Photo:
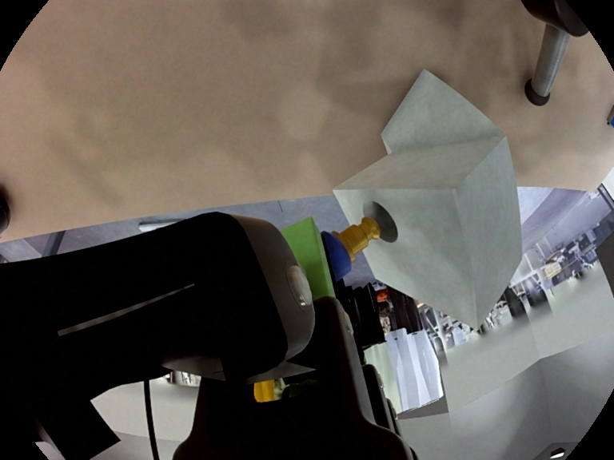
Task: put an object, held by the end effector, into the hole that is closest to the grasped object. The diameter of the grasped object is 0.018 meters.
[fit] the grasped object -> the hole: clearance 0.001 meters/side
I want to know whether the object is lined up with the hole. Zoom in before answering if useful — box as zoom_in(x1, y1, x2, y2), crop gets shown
zoom_in(300, 170, 410, 280)
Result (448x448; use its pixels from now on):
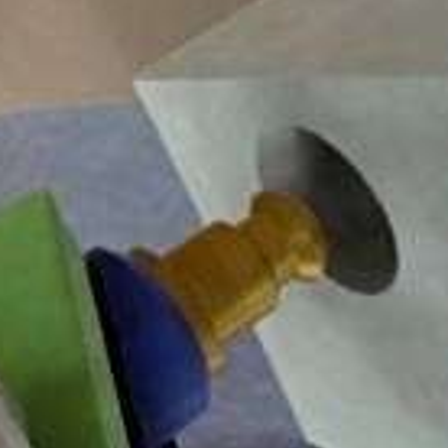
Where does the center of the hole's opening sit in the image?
(324, 211)
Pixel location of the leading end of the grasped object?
(301, 226)
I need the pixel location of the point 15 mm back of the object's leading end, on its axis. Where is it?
(177, 311)
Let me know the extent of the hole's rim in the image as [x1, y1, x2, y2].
[255, 123, 398, 295]
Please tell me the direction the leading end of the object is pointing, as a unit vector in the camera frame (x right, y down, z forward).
[0.83, -0.52, 0.21]
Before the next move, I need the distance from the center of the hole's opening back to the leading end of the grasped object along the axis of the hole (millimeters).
4.0
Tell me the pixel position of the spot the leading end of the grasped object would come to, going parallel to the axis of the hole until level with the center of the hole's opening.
(331, 203)
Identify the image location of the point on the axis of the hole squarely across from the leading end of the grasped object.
(295, 233)
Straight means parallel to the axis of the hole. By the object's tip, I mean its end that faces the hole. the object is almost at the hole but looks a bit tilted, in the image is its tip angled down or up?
its tip is angled down.
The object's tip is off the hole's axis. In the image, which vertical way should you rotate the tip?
Up
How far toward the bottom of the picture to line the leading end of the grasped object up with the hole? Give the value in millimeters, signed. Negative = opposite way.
+0.2
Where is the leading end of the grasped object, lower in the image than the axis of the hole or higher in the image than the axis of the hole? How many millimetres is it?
0.2 mm higher
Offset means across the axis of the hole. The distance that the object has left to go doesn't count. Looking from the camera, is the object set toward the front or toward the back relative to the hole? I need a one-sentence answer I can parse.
It is set toward the front.
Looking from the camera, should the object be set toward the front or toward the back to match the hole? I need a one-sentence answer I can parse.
It should be set toward the back.
